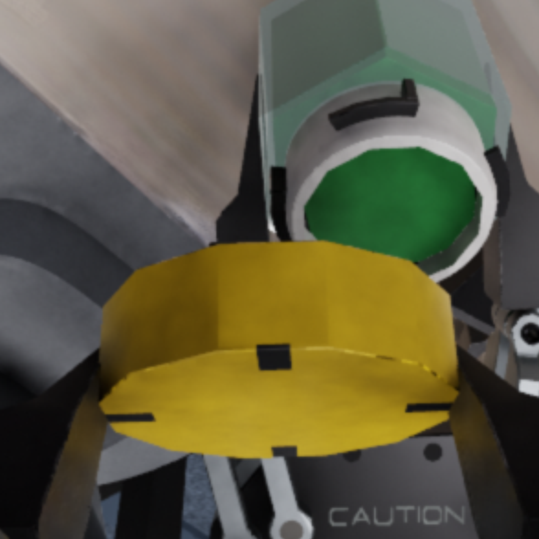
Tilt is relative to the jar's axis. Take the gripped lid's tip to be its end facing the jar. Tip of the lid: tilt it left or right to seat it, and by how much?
Left by 2.1°

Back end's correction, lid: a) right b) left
a

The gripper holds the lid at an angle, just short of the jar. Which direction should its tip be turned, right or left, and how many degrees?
Left, 2.1 degrees

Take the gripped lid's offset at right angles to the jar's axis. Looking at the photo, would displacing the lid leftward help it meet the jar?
No

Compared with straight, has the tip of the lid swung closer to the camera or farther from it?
closer

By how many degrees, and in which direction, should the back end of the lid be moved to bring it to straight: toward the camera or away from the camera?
22.1°, toward the camera

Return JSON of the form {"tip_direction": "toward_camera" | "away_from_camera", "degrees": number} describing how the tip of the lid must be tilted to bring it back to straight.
{"tip_direction": "away_from_camera", "degrees": 22.1}

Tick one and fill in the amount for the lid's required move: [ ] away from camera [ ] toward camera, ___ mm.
Away from camera, 7.0 mm

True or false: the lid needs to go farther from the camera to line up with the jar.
True
